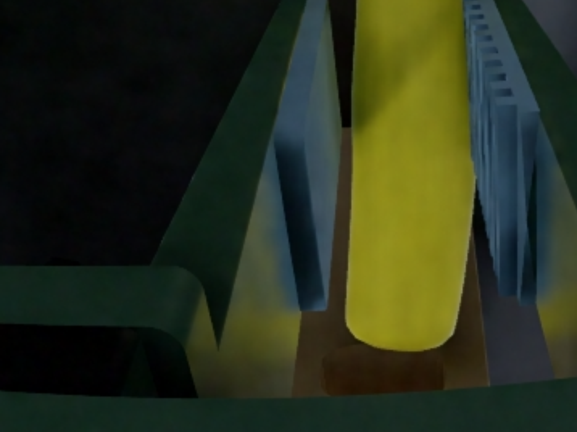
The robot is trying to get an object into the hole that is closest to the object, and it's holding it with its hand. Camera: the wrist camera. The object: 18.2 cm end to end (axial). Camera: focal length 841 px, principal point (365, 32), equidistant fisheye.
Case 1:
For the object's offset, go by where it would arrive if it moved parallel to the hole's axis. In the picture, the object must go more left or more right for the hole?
More left
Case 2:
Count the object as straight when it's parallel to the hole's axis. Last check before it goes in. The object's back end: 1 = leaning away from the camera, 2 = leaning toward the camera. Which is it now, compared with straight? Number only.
1
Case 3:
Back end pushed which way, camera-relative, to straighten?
Toward the camera.
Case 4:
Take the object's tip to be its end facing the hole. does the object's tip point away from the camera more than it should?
no
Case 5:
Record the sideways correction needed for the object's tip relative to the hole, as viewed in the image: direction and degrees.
Right, 2°
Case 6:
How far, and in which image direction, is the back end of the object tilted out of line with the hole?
2° to the right
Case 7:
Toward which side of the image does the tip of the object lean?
Left
